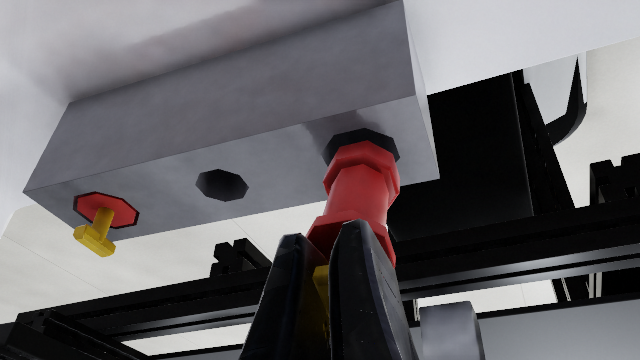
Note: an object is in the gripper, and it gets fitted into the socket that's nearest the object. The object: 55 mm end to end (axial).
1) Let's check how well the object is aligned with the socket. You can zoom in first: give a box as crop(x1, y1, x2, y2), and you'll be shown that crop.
crop(280, 50, 490, 260)
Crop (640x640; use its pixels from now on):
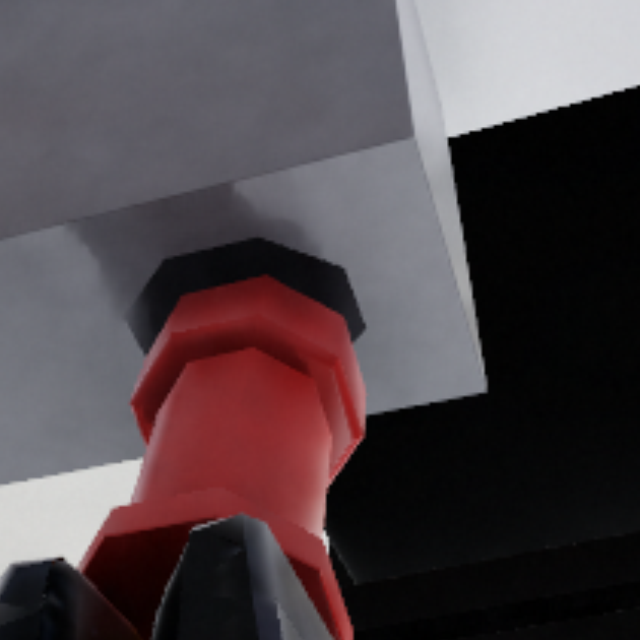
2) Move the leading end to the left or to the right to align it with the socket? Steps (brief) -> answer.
Leading end at (254, 372), socket at (245, 322)
Gap along the axis ≈ 6.5 mm
Pushed straight in, it lands at (253, 319)
Its miss has a component of 8.2 px to the right
Scale that way ≈ 10.53 px/mm
Offset = 8.2 / 10.53 = 0.8 mm
Final answer: Left
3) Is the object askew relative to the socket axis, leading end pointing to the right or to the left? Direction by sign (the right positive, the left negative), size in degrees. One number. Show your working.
Leading end at (254, 372)
20 mm back along its center line: (231, 486)
If it were straight, that would be at (260, 556)
The difference has a component of 26.6 px to the left
At about 12.21 px/mm, that's 26.6 / 12.21 = 2.2 mm
Its tail end leans asin(2.2 / 20) = 6° that way, so its leading end points to the right
Final answer: 6
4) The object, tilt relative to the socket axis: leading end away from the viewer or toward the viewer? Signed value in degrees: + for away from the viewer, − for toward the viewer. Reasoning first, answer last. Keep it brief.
If it were straight, the object would be seen about 51° from end-on
It's seen about 28° from end-on
Its tail end leans 51 - 28 = 23° toward the viewer, so its leading end points away from the viewer
Final answer: 23
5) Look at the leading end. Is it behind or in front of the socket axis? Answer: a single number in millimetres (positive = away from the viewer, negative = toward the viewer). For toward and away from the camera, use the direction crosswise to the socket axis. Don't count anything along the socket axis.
-0.5
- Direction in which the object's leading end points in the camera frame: [0.17, -0.47, 0.86]
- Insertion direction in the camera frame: [0.03, -0.78, 0.62]
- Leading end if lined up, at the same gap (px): (246, 375)
